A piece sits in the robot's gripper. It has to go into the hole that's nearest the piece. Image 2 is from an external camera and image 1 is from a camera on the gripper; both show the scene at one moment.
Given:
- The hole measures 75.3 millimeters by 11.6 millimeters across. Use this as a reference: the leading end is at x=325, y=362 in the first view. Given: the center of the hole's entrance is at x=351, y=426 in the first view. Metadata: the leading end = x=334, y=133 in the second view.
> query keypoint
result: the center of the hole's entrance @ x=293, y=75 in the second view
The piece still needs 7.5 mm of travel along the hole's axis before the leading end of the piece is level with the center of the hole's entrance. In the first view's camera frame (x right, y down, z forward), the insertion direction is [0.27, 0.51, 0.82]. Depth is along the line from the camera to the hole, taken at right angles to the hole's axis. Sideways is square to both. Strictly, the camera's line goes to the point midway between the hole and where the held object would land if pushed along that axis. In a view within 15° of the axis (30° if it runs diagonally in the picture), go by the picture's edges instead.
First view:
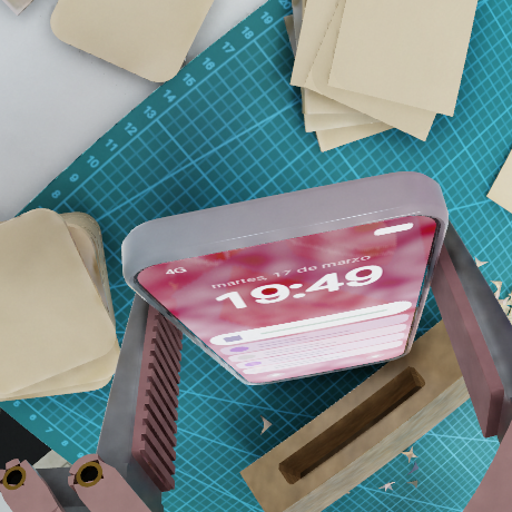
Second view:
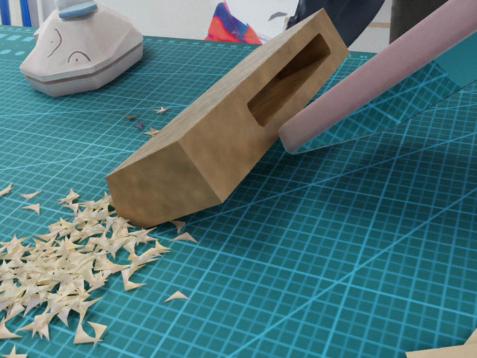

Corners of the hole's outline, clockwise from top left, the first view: x=276, y=465, x=411, y=364, x=427, y=383, x=290, y=486
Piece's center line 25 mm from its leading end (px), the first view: x=321, y=350
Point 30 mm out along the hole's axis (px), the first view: x=335, y=411
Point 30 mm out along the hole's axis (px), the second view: x=350, y=46
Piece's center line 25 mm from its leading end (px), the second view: x=376, y=106
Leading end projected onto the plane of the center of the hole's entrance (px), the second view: x=321, y=138
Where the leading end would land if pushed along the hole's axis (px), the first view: x=329, y=367
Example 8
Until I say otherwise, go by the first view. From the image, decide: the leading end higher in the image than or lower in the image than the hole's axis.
Higher
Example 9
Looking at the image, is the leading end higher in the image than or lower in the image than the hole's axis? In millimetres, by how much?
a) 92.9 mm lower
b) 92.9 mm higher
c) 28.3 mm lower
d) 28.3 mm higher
d
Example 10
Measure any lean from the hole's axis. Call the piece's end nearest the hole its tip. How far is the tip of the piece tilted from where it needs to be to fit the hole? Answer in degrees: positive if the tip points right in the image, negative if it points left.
-10°
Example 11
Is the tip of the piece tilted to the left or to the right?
The tip is tilted to the left.
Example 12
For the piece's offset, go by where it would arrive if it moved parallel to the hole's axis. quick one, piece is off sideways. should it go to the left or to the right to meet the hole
to the right
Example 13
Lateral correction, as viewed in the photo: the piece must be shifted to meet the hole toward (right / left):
Right
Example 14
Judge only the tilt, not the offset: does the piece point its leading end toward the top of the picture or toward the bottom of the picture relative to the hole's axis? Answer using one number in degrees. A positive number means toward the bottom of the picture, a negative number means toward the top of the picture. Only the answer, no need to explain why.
-7
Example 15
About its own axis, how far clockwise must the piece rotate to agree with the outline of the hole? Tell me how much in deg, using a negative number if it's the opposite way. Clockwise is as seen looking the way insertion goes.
-26
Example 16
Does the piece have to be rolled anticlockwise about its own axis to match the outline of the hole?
Yes
